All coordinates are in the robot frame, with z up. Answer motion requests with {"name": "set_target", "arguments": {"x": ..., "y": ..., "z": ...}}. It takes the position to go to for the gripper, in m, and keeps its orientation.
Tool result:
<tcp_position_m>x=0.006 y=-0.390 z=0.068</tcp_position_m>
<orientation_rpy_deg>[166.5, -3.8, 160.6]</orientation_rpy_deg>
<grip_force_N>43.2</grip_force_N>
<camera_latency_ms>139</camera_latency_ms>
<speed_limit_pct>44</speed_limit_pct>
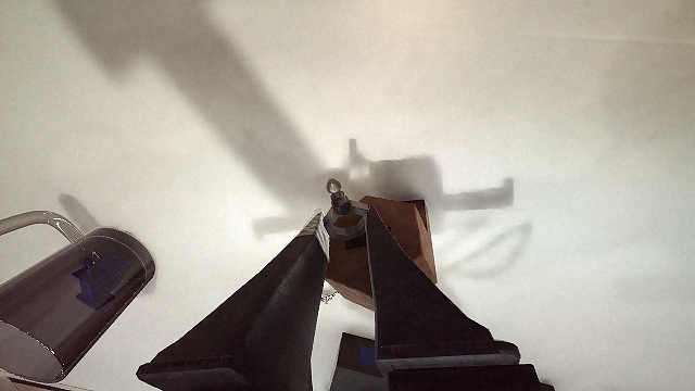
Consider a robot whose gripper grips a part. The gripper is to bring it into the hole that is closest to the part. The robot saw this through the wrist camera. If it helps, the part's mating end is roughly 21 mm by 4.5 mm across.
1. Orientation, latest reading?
[166.5, -3.8, 160.6]
